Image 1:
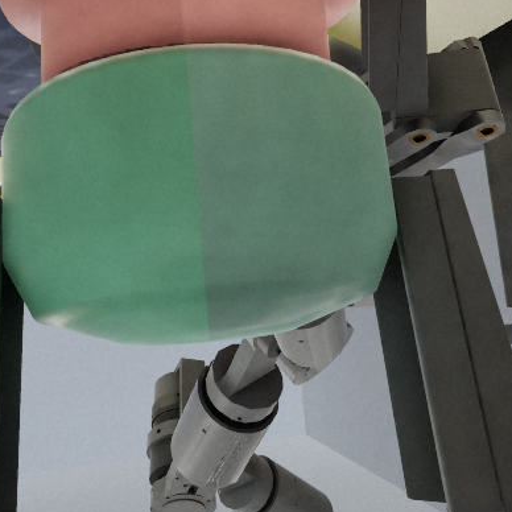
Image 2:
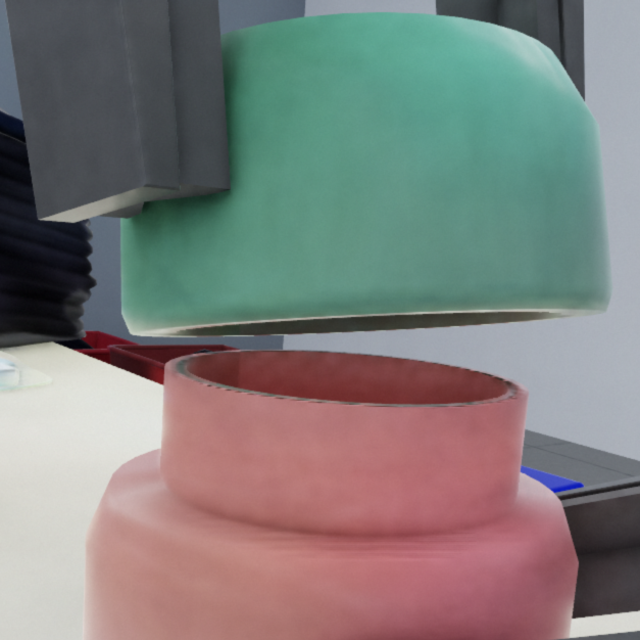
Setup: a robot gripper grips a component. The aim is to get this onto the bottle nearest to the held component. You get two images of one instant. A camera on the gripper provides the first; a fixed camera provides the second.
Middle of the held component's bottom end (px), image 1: (193, 133)
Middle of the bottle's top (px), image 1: (188, 92)
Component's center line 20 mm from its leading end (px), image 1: (200, 229)
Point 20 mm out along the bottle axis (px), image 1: (194, 190)
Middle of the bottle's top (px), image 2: (348, 373)
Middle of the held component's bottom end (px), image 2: (369, 324)
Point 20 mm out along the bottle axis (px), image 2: (359, 243)
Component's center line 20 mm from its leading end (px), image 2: (363, 192)
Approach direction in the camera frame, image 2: [-0.08, 0.98, 0.16]
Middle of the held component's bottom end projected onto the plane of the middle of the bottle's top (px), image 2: (365, 376)
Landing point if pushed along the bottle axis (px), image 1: (191, 96)
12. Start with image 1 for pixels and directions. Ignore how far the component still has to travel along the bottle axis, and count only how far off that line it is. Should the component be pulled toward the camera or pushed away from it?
pulled
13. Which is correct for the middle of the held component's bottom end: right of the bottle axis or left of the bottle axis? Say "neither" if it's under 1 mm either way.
neither
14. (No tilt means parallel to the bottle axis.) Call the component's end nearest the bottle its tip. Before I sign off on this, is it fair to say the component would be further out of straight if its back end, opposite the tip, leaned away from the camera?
No
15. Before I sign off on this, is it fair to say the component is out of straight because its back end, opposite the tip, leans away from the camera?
No
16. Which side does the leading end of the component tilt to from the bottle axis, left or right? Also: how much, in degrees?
1 degree left
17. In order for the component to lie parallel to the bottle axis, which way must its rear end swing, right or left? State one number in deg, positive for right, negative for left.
-1
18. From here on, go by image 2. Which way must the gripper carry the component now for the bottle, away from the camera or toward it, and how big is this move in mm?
Away from the camera, 1.4 mm.
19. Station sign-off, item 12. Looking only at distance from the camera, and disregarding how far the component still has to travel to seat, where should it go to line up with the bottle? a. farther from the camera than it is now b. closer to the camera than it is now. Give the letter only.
a
